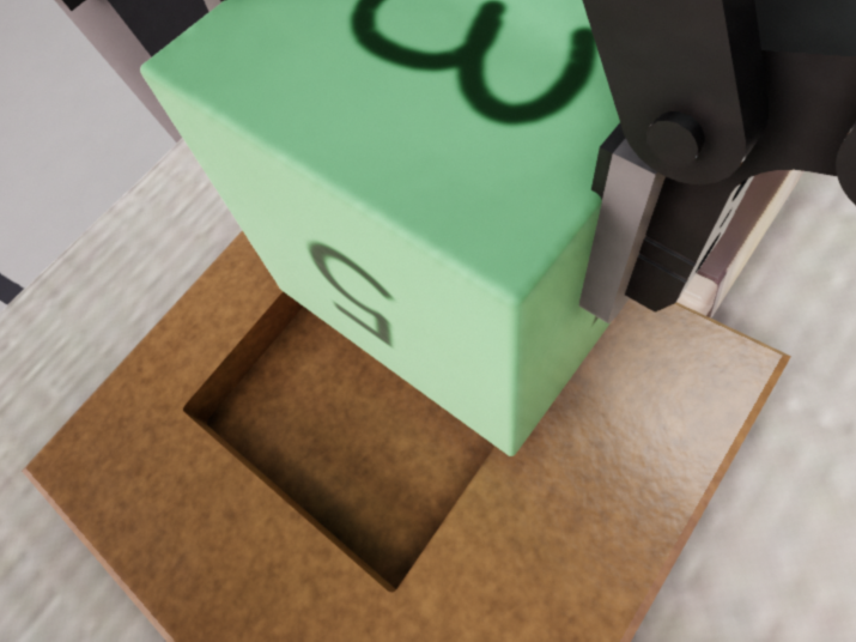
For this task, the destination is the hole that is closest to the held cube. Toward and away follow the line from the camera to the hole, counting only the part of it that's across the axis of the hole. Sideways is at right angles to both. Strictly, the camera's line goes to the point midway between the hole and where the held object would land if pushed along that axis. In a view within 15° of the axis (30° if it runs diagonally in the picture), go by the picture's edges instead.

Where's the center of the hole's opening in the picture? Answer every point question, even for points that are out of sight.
(372, 366)
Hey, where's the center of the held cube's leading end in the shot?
(477, 260)
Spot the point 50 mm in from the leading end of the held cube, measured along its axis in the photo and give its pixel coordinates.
(464, 99)
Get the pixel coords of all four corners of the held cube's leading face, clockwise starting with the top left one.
(451, 113), (678, 231), (512, 460), (279, 289)
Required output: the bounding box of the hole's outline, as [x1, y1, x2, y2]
[181, 203, 581, 595]
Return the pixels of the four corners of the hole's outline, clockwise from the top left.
(358, 203), (581, 320), (392, 595), (181, 409)
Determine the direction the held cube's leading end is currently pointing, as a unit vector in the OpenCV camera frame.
[0.09, 0.47, 0.88]
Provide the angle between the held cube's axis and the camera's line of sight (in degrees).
32°
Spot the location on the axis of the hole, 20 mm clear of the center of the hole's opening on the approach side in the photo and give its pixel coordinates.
(341, 329)
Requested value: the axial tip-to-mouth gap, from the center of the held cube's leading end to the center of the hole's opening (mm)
8.0 mm
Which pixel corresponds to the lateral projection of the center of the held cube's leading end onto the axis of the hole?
(361, 353)
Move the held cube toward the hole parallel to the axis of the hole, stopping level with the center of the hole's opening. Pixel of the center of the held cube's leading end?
(483, 277)
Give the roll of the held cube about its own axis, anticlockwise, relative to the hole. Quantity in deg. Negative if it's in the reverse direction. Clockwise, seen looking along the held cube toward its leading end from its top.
-1
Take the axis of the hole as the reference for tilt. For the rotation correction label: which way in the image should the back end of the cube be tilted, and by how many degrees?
Left, 7°
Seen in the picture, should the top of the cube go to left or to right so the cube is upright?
left
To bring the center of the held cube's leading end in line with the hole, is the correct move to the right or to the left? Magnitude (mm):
Left, 33.2 mm
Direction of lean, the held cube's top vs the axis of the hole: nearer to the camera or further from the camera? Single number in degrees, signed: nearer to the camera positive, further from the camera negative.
4
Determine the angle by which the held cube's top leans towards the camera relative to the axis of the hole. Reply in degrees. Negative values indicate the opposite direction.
4
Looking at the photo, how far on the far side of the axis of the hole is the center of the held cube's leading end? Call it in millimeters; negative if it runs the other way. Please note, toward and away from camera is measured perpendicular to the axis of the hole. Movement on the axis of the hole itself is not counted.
6.5
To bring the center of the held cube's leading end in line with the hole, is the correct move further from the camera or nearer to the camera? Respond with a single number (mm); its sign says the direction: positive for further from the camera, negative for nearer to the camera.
-6.5
